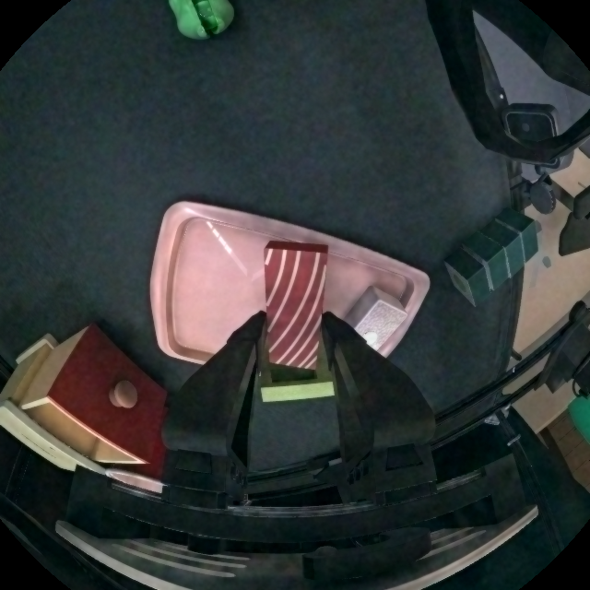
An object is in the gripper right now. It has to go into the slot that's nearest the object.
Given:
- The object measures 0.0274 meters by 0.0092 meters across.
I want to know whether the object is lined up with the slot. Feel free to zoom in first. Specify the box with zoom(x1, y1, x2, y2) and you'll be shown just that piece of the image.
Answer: zoom(180, 210, 400, 430)
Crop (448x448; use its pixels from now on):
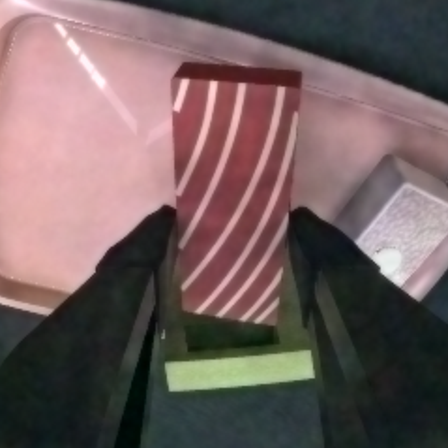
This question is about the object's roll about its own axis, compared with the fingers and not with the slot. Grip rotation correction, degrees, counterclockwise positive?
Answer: +11°
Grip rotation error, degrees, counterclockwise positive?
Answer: -11°
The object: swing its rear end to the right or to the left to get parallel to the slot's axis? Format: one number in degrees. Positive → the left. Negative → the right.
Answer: 1
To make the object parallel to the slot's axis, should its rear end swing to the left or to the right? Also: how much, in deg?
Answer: Left, 1°
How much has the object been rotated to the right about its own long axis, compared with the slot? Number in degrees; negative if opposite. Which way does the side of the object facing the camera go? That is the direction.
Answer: -16
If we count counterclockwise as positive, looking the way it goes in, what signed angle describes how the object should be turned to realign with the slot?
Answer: 16°
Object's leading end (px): (231, 307)
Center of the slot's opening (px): (231, 335)
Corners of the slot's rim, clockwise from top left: (184, 325), (274, 317), (280, 344), (185, 352)
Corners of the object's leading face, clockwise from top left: (189, 290), (279, 302), (276, 326), (182, 312)
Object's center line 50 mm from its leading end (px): (235, 163)
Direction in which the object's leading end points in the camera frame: [-0.02, 0.83, 0.56]
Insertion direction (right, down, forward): [0.00, 0.83, 0.56]
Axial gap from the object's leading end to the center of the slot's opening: 12 mm
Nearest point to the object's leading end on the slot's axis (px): (231, 310)
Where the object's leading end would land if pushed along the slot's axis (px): (231, 332)
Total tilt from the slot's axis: 1°
